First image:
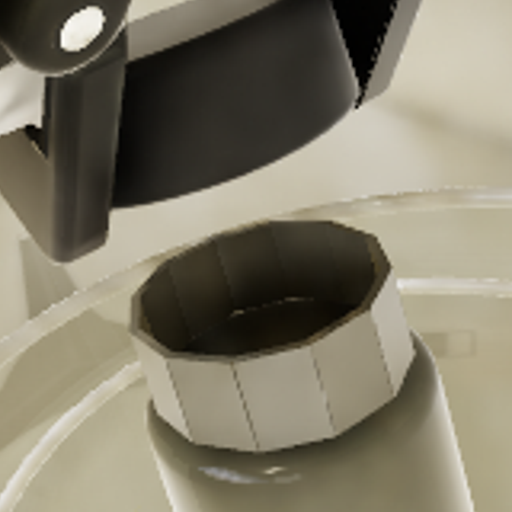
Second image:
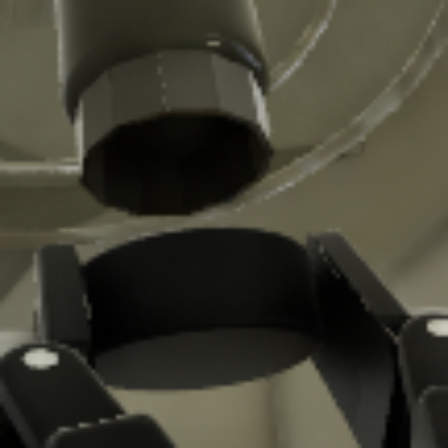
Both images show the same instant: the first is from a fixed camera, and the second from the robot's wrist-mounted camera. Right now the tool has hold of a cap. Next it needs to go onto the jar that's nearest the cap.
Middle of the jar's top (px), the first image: (254, 283)
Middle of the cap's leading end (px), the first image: (204, 145)
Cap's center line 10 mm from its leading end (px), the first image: (179, 76)
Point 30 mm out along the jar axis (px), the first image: (194, 85)
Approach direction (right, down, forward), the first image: [0.31, 0.92, 0.26]
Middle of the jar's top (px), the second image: (177, 167)
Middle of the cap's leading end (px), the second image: (191, 271)
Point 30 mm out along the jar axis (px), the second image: (196, 312)
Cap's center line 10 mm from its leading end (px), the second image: (196, 324)
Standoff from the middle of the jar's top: 21.3 mm
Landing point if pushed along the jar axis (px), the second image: (178, 171)
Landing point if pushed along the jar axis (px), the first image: (245, 281)
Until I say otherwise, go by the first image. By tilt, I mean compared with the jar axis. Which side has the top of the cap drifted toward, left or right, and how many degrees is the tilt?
Left, 3°
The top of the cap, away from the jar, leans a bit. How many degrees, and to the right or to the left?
3° to the left
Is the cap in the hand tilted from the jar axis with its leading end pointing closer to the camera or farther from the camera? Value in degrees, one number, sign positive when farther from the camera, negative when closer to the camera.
-6
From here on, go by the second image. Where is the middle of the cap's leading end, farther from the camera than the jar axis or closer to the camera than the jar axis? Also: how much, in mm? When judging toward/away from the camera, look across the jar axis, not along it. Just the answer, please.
1.5 mm farther
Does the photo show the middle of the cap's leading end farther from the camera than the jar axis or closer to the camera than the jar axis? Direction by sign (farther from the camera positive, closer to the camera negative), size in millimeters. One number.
1.5
